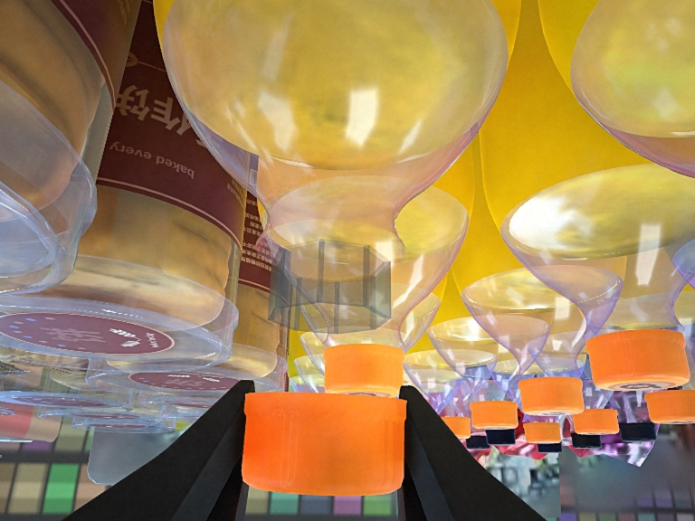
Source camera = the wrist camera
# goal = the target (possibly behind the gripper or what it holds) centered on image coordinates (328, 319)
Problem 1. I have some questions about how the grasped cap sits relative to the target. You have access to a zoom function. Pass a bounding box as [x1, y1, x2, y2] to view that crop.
[150, 181, 490, 521]
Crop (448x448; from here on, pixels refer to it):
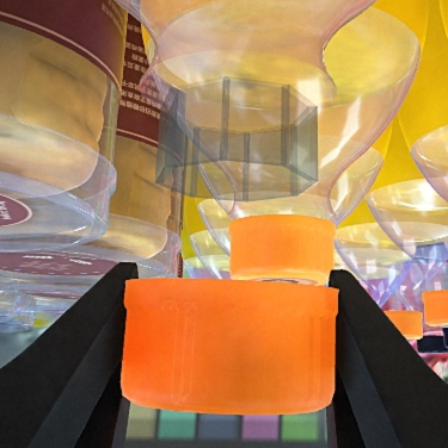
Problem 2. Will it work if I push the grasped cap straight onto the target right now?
No. Swing the grasped cap's back end 4° toward the camera, pivoting on its leading end. Shift the grasped cap 0.0021 m away from the camera. Then slide it straight on.
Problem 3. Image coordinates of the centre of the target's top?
(235, 182)
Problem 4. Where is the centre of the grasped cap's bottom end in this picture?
(232, 286)
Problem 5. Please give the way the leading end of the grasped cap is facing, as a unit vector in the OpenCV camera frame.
[0.04, -0.95, 0.30]
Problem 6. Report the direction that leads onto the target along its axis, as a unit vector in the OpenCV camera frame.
[0.02, -0.93, 0.37]
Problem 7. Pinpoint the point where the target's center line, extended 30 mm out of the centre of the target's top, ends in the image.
(229, 383)
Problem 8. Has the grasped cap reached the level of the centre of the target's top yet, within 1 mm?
No
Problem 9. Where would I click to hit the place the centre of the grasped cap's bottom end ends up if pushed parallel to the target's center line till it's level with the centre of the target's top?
(236, 178)
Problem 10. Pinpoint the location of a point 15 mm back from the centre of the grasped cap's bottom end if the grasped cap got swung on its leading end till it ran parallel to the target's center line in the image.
(229, 395)
